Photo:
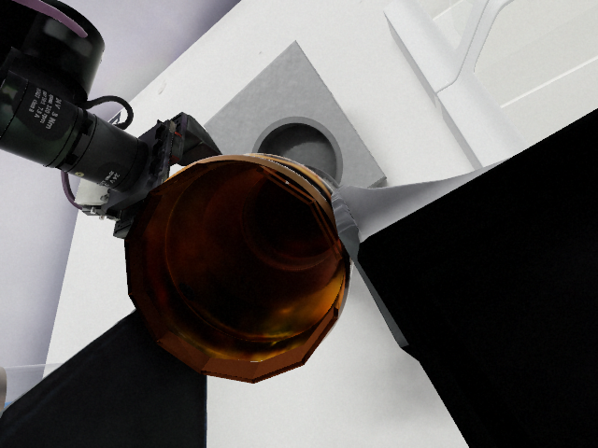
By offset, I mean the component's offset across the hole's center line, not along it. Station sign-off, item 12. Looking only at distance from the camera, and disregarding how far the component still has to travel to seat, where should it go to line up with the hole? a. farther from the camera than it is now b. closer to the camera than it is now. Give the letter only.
a

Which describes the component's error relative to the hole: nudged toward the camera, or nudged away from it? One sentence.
It's nudged toward the camera.

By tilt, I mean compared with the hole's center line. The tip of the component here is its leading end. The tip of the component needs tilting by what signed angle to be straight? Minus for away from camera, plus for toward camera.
+7°

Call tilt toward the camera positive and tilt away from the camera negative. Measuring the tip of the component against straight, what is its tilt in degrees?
-7°

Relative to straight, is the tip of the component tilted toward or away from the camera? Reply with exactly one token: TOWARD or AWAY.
AWAY

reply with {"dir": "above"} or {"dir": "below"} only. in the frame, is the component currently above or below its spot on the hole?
{"dir": "below"}

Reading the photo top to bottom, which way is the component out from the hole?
Toward the bottom
